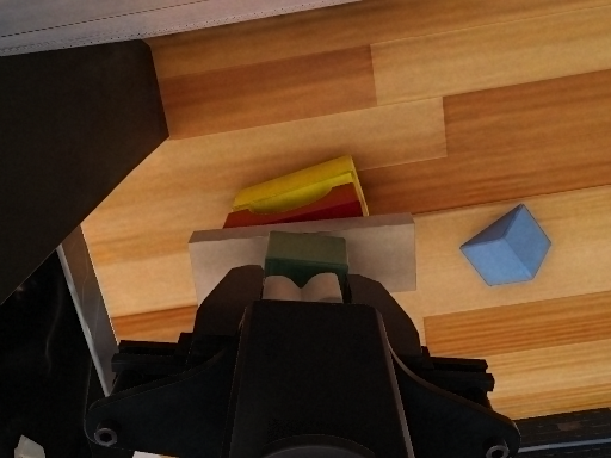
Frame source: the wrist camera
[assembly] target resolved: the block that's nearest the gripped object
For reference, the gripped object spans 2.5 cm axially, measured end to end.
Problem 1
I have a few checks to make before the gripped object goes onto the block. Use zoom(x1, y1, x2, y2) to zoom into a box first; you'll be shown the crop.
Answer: zoom(200, 190, 390, 380)
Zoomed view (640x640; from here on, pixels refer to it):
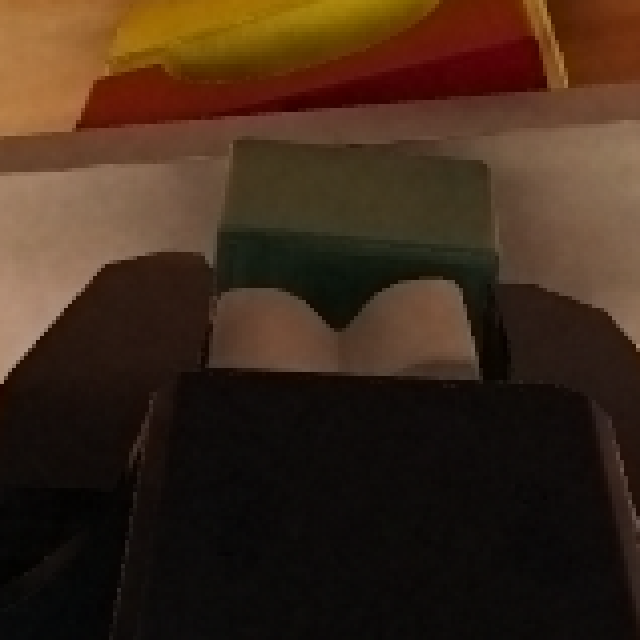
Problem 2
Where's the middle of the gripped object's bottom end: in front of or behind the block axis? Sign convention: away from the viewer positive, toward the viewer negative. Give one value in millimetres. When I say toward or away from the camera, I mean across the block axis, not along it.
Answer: -0.4
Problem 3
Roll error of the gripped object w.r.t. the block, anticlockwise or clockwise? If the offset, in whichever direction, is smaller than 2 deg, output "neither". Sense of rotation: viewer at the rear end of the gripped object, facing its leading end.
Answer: anticlockwise
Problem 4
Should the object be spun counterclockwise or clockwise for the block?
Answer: Clockwise
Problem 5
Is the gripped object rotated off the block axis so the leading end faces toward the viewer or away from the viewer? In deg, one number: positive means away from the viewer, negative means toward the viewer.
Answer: 8
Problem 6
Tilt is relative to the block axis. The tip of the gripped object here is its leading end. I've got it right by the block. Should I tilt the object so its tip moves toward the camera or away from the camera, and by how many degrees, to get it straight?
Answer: Tip toward the camera, 8°
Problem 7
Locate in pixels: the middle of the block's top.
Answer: (343, 369)
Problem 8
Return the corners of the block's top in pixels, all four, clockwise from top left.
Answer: (218, 227), (500, 257), (463, 503), (193, 477)
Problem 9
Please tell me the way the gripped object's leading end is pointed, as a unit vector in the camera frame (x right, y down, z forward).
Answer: [-0.02, -0.21, 0.98]
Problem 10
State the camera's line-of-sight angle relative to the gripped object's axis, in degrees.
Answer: 20 deg
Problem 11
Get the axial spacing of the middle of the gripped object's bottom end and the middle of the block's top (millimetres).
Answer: 6.8 mm
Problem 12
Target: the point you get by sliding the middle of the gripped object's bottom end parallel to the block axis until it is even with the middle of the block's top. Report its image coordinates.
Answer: (342, 366)
